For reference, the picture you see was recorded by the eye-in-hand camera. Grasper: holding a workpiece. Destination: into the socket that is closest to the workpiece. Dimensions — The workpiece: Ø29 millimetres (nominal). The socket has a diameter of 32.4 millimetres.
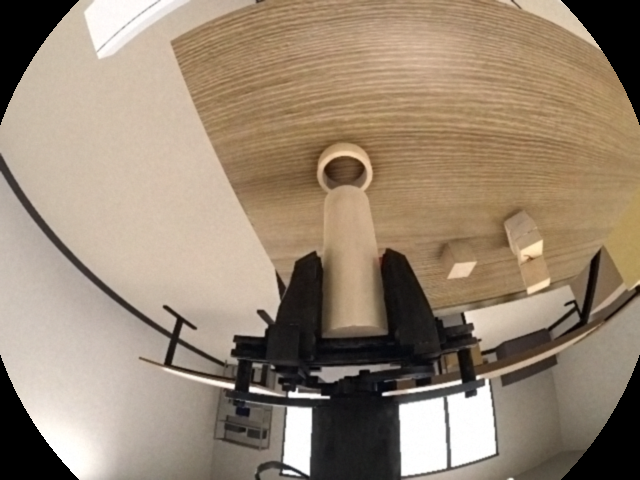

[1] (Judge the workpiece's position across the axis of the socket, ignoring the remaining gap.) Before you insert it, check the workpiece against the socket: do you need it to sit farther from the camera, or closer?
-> Closer
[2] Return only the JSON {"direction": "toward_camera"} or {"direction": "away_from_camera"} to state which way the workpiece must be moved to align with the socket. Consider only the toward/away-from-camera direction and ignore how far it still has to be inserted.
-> {"direction": "toward_camera"}
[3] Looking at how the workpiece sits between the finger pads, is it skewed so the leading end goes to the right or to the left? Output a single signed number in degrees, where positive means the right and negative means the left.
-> 0.0
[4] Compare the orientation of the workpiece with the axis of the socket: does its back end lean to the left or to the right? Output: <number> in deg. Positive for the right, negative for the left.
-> 0.6
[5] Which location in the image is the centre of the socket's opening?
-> (344, 175)
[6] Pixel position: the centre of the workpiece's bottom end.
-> (346, 203)
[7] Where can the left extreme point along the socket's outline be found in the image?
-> (322, 177)
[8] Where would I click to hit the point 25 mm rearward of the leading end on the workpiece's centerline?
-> (348, 229)
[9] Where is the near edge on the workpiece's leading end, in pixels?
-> (345, 184)
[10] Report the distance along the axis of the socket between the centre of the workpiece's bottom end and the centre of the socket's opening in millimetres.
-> 25.5 mm
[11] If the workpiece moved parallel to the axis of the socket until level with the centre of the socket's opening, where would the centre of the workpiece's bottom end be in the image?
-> (344, 181)
